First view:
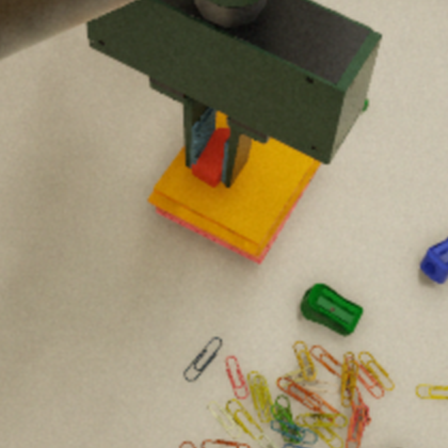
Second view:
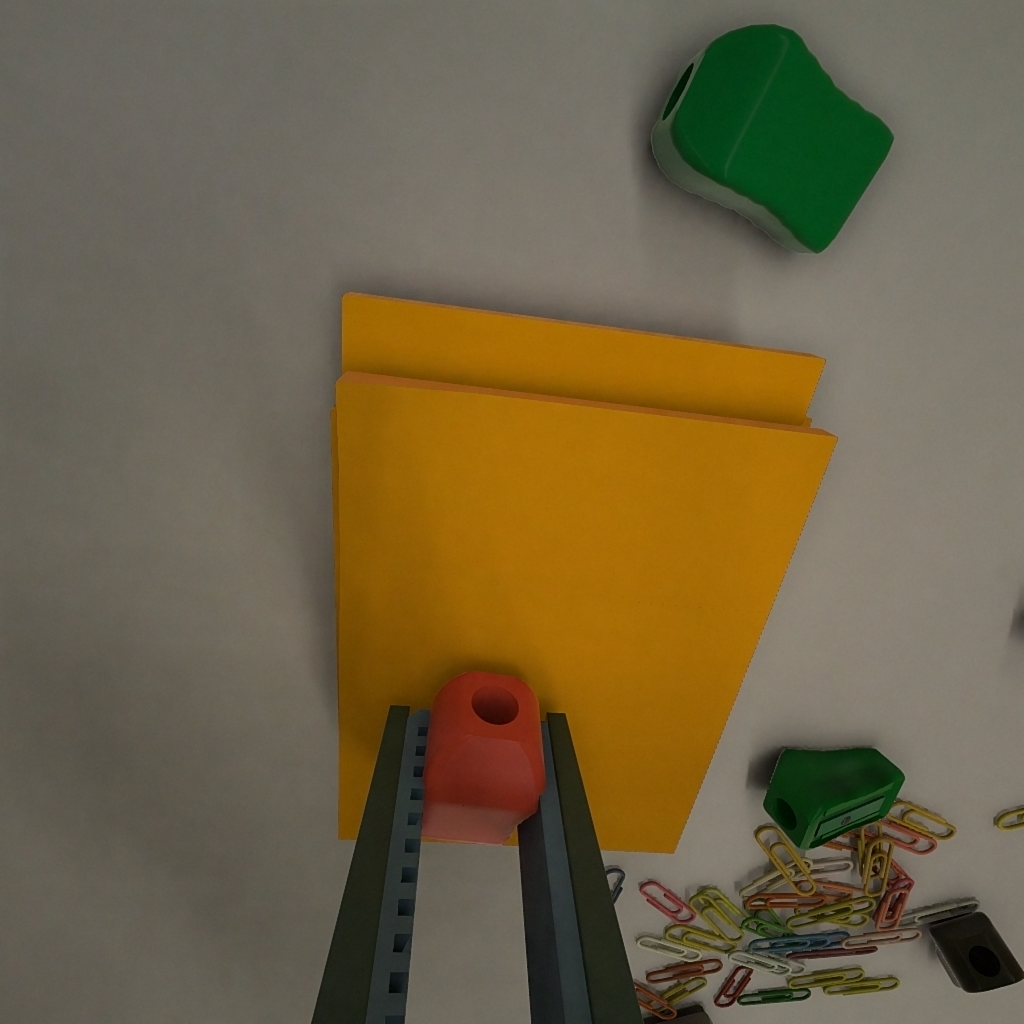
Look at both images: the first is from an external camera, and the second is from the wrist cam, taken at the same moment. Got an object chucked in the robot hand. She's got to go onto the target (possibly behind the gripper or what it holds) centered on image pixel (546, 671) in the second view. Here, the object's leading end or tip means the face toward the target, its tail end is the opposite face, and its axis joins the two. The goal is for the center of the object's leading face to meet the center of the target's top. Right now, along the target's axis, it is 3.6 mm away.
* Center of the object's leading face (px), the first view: (219, 161)
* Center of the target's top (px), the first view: (246, 156)
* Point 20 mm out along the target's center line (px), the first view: (247, 139)
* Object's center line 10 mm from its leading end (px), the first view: (218, 153)
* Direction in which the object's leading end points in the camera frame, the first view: [0.04, 0.48, 0.88]
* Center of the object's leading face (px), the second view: (475, 738)
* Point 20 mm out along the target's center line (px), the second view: (558, 760)
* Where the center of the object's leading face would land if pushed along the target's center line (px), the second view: (475, 723)
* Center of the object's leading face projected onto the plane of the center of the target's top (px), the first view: (218, 164)
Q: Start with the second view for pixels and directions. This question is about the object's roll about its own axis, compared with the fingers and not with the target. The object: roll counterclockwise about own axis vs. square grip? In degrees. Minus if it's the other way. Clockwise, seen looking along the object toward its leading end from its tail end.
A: -6
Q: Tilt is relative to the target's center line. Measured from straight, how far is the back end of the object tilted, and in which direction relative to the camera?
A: 4°, away from the camera
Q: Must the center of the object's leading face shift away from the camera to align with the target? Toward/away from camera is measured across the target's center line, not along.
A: No
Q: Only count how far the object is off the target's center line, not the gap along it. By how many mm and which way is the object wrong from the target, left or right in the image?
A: 13.9 mm left
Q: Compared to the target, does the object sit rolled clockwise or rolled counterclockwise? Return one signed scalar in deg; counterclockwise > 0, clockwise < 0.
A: -6
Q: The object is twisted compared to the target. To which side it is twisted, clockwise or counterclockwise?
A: Clockwise
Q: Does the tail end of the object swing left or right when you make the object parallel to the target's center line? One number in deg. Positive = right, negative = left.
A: 1
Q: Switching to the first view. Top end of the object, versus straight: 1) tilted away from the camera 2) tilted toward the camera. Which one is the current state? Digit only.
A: 2
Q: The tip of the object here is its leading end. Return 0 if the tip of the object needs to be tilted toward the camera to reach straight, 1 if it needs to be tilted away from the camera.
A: 0
